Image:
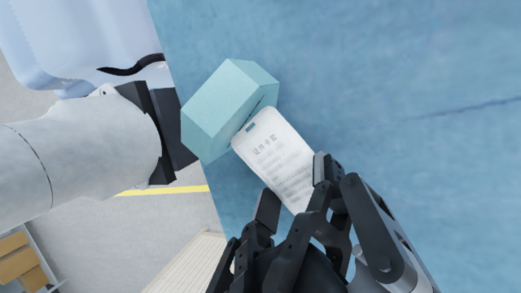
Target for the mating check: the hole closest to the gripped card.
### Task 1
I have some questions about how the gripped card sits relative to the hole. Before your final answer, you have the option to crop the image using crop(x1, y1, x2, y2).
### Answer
crop(200, 40, 360, 200)
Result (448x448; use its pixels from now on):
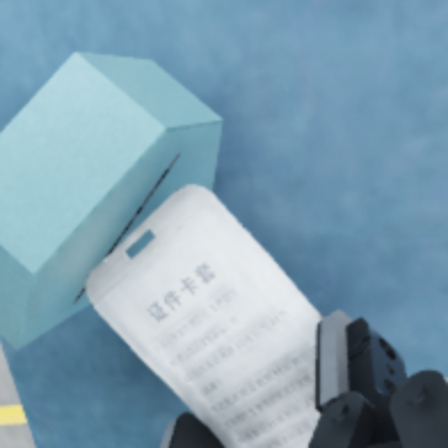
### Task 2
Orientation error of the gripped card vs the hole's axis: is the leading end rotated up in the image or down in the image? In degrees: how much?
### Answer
6° up
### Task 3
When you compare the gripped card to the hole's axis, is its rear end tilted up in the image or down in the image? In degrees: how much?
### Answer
6° down
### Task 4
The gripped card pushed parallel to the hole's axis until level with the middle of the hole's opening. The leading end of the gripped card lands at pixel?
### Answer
(120, 226)
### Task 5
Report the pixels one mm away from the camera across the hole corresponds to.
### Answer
0.7
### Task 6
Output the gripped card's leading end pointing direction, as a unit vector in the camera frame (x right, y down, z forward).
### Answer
[-0.67, -0.74, -0.06]
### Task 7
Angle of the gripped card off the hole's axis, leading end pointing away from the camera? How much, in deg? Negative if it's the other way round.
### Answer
-9
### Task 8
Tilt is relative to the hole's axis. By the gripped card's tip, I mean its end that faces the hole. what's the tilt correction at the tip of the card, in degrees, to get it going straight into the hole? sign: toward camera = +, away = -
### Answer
-9°
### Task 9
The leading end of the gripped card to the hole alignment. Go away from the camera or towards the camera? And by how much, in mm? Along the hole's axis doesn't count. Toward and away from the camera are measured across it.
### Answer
Unclear from this view: somewhere between 6.0 mm away and 21.0 mm away. A closer look or another angle would help.
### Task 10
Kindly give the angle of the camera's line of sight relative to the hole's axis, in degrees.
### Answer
78
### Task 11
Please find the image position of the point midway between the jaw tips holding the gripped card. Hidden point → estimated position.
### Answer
(268, 393)
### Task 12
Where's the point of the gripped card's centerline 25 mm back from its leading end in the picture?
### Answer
(185, 295)
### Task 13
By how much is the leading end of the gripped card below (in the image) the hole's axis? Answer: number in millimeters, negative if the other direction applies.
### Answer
-1.7
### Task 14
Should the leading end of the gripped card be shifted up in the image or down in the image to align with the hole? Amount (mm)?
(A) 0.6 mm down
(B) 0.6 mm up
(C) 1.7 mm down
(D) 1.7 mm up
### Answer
C
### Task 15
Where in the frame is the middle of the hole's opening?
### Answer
(122, 234)
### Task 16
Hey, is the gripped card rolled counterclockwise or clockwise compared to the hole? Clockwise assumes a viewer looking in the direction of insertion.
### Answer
Counterclockwise
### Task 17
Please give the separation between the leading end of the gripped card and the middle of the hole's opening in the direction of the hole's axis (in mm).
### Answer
3.8
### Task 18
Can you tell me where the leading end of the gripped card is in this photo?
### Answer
(129, 234)
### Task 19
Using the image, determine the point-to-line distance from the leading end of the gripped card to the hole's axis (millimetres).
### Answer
10.2
